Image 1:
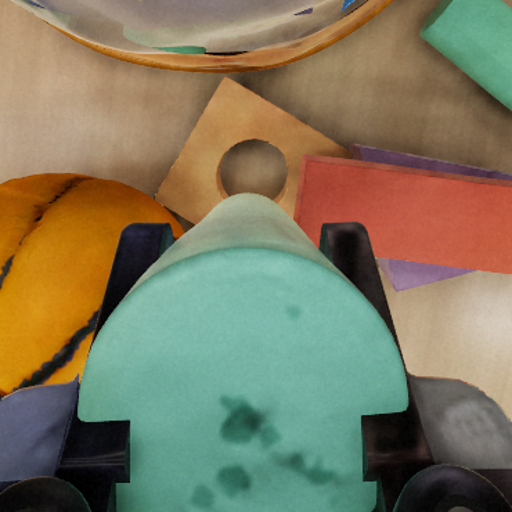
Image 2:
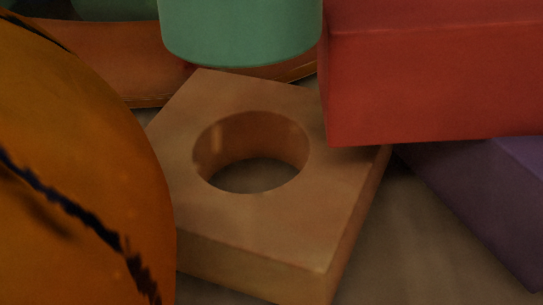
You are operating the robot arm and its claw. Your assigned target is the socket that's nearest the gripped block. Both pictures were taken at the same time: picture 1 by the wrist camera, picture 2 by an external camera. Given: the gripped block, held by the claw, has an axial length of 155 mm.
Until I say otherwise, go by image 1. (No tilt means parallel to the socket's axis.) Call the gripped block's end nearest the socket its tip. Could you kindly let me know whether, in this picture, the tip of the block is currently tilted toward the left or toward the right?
The tip is tilted toward the left.

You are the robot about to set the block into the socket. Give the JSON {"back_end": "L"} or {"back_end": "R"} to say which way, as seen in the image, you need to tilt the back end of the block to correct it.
{"back_end": "L"}

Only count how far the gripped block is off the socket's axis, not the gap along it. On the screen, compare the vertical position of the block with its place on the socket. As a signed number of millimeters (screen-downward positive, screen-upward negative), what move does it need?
-18.9 mm

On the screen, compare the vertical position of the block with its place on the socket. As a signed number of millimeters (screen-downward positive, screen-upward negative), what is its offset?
+18.9 mm

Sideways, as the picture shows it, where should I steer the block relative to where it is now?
Further right

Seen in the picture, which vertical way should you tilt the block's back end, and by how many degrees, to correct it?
Down, 7°
